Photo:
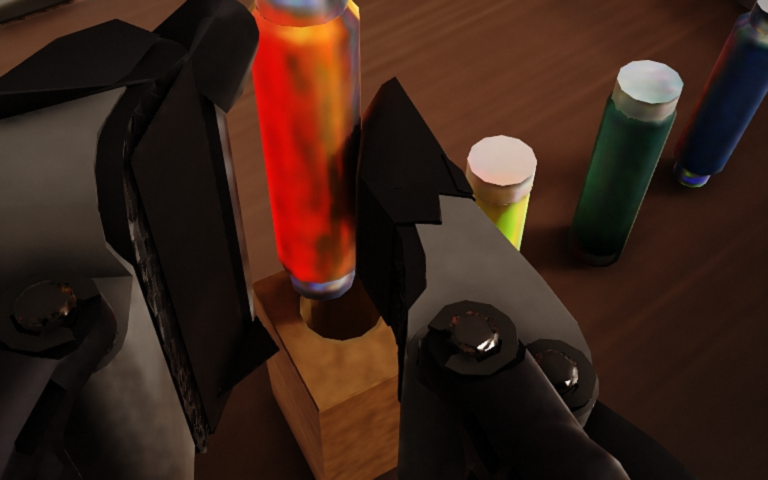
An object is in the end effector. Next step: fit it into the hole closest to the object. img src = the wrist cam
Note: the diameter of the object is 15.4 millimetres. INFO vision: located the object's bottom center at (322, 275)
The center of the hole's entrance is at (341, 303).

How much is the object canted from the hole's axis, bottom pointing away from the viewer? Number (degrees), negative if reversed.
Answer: -5
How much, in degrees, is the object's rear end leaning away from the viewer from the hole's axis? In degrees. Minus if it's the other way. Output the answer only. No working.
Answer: 5
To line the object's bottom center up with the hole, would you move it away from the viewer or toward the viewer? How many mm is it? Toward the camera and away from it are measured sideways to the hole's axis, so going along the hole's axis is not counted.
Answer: Toward, 3 mm
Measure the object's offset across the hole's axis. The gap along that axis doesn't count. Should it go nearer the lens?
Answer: Yes
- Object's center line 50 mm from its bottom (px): (305, 45)
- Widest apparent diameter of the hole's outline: 84 px
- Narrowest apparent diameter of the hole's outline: 70 px
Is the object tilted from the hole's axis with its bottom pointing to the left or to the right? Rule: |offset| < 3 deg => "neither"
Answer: neither
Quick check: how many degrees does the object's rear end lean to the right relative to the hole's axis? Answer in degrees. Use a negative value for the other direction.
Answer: 0
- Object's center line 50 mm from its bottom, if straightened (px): (308, 65)
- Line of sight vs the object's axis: 39 deg
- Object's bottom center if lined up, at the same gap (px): (341, 287)
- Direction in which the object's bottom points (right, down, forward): [-0.01, 0.67, 0.74]
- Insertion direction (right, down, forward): [-0.03, 0.60, 0.80]
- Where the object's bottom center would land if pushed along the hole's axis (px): (323, 292)
